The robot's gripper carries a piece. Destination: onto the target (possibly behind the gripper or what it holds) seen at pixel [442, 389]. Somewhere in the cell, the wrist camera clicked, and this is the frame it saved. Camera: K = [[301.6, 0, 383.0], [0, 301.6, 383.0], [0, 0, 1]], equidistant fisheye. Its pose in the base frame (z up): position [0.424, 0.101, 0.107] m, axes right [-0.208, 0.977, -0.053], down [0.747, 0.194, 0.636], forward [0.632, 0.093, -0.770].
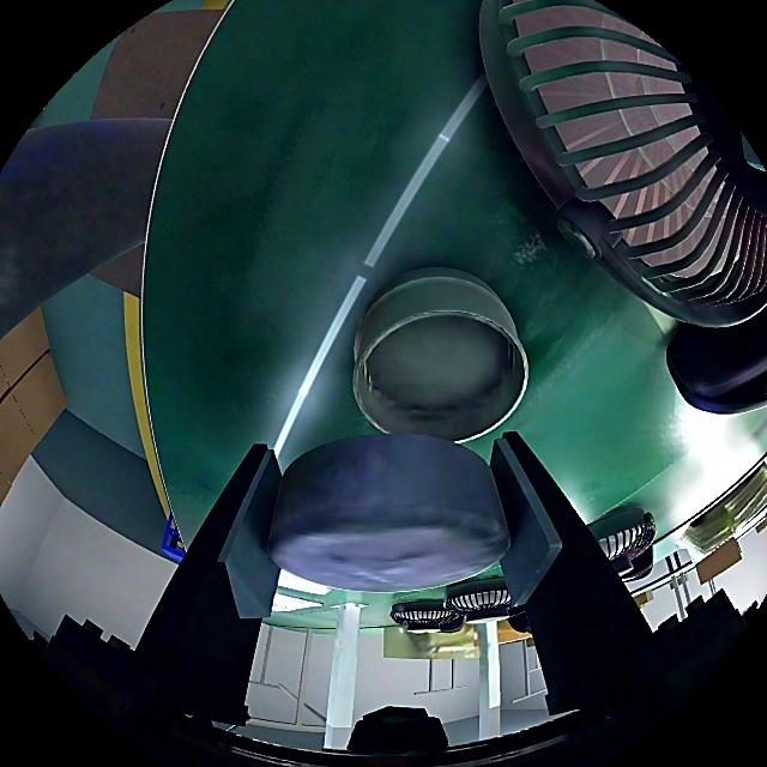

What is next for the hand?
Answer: Tilt the piece's back end 4° left, pivoting on its leading end. Move the piece 1.77 cm right and 1.49 cm toward the camera. Then push it straight on.
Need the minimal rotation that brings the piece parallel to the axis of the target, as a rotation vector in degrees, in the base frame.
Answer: [4, 2, 0]
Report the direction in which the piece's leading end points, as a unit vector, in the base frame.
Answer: [0.04, -0.07, -1.00]
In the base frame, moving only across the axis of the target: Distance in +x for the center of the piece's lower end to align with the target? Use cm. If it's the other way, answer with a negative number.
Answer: -1.96
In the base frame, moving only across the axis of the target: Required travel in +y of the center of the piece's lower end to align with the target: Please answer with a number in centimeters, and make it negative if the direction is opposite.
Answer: 1.24
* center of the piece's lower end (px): (387, 504)
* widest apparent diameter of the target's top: 176 px
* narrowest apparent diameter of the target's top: 137 px
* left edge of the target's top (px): (353, 393)
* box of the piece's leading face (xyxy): [280, 433, 494, 542]
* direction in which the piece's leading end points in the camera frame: [-0.02, -0.62, 0.78]
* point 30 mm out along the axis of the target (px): (452, 466)
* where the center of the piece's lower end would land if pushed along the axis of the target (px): (391, 422)
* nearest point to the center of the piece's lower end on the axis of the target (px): (453, 474)
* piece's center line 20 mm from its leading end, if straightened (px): (384, 569)
